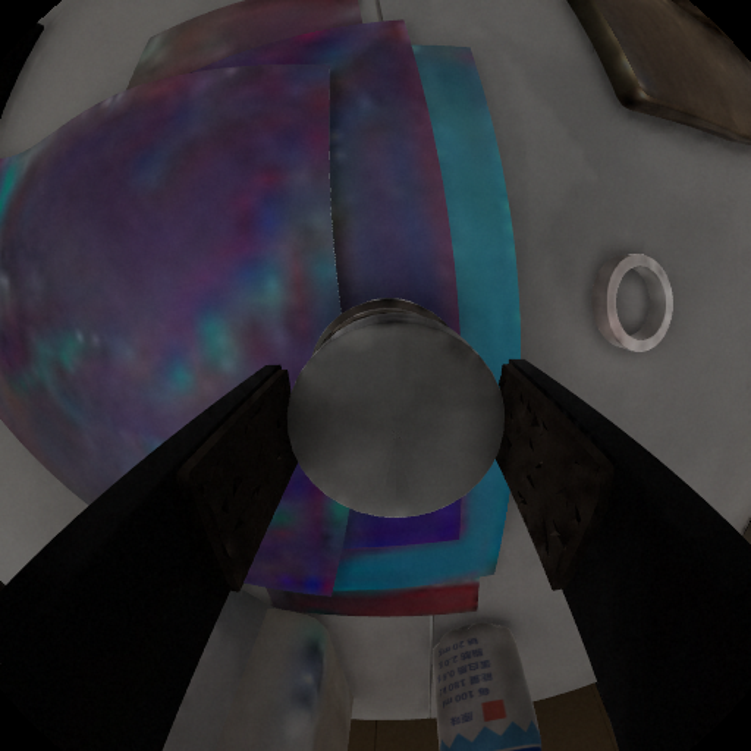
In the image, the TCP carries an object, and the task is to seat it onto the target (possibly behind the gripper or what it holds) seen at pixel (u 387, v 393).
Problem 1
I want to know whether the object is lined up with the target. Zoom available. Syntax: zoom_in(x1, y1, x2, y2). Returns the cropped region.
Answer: zoom_in(230, 250, 580, 600)
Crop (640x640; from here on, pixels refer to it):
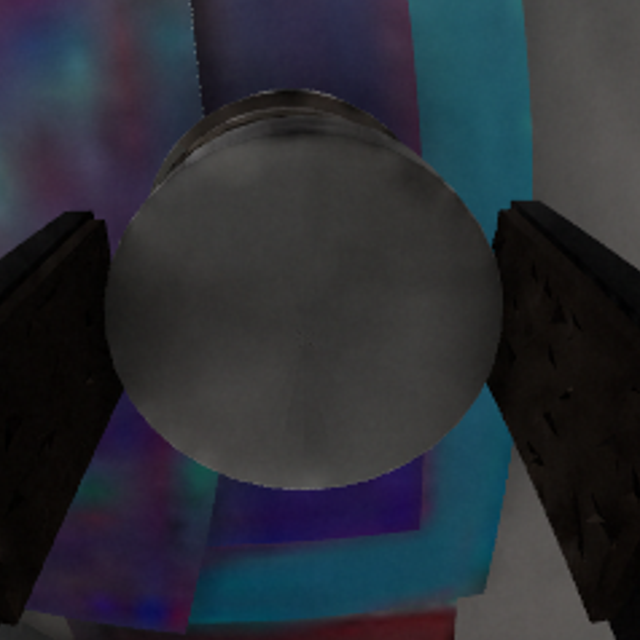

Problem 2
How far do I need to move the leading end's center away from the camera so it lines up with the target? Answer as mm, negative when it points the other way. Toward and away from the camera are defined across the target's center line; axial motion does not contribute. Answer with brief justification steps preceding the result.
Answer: Leading end at [303, 288], target at [288, 263]
Gap along the axis ≈ 4.9 mm
Pushed straight on, it lands at [303, 278]
Its miss has a component of 14.3 px away from the camera
Scale that way ≈ 6.37 px/mm
Offset = 14.3 / 6.37 = 2.2 mm
So: -2.2

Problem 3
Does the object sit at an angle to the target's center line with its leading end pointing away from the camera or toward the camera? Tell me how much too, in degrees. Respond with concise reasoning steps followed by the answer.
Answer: Leading end at [303, 288]
10 mm back along its center line: [303, 320]
If it were straight, that would be at [304, 315]
The difference has a component of 5.3 px away from the camera
At about 7.26 px/mm, that's 5.3 / 7.26 = 0.7 mm
Its back end leans asin(0.7 / 10) = 4° that way, so its leading end points toward the camera
So: toward, 4°
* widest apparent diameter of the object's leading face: 342 px
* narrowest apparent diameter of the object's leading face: 313 px
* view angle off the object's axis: 24°
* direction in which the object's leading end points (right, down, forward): [0.05, -0.31, 0.95]
